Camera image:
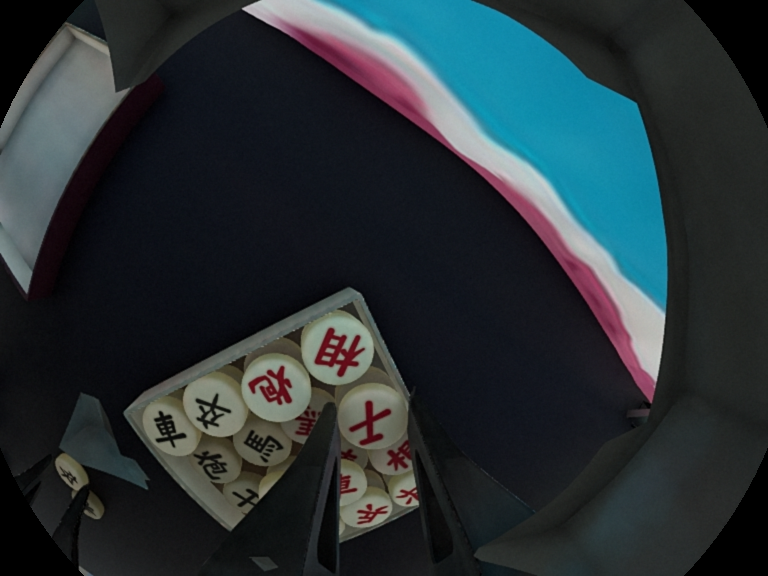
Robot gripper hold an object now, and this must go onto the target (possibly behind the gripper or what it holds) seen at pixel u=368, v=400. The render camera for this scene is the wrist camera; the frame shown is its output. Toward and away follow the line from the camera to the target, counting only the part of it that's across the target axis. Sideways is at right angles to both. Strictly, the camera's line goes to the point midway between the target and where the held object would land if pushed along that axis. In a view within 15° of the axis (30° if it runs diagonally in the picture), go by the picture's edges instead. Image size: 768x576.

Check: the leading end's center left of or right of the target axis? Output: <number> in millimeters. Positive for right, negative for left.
-0.5

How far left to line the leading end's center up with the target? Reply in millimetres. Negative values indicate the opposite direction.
-0.5

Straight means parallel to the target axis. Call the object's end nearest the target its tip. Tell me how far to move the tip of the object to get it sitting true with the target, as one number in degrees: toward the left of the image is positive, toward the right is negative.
11°

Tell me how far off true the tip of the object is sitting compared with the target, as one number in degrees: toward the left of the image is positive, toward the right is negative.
-11°

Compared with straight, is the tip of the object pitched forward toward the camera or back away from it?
The tip is pitched back away from the camera.

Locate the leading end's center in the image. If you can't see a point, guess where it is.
(372, 411)

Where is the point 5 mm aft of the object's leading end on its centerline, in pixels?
(372, 417)

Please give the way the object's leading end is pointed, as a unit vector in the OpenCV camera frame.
[-0.06, -0.04, 1.00]

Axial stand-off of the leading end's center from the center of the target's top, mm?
8.7 mm

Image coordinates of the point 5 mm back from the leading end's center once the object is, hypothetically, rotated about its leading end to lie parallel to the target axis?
(375, 418)

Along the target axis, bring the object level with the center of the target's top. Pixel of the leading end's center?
(367, 402)
